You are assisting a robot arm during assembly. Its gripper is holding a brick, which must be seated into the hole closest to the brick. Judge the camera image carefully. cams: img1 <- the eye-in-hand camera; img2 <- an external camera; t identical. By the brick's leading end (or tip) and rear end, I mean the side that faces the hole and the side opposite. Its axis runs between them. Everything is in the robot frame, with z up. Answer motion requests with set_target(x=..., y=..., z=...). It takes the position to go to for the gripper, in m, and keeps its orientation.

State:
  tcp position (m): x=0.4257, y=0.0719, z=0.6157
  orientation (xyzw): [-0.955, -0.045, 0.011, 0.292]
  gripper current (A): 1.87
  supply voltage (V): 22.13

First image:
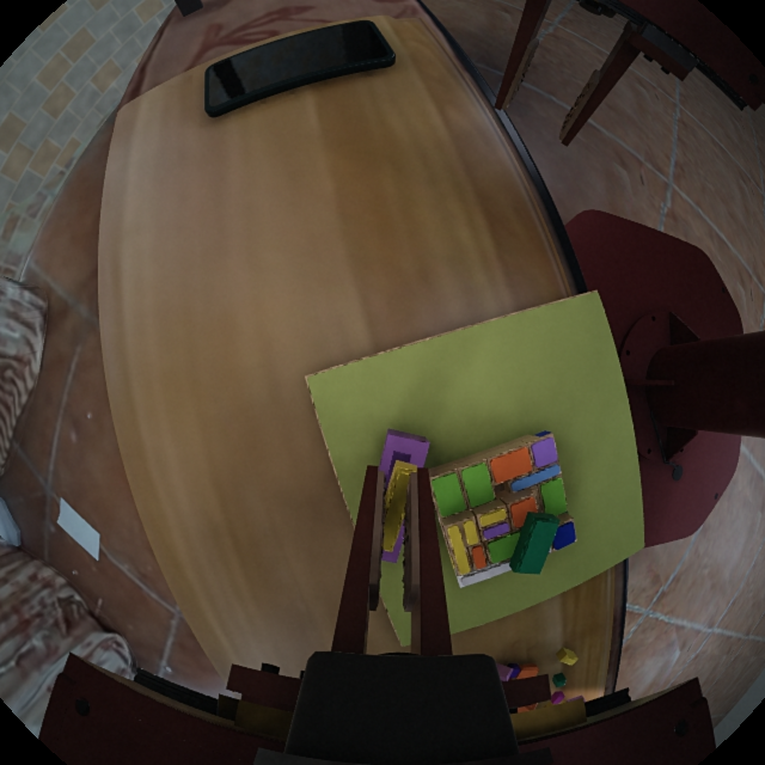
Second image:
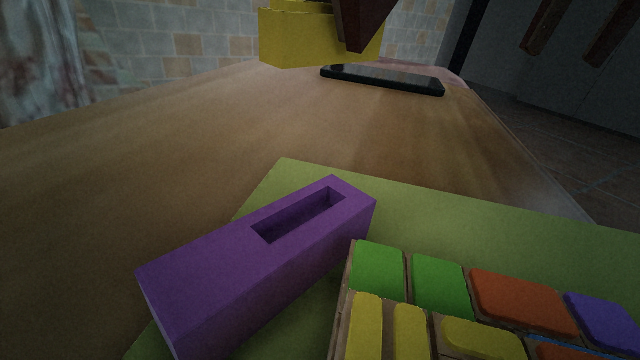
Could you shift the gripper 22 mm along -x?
set_target(x=0.4037, y=0.0719, z=0.6157)

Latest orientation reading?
[-0.955, -0.045, 0.011, 0.292]
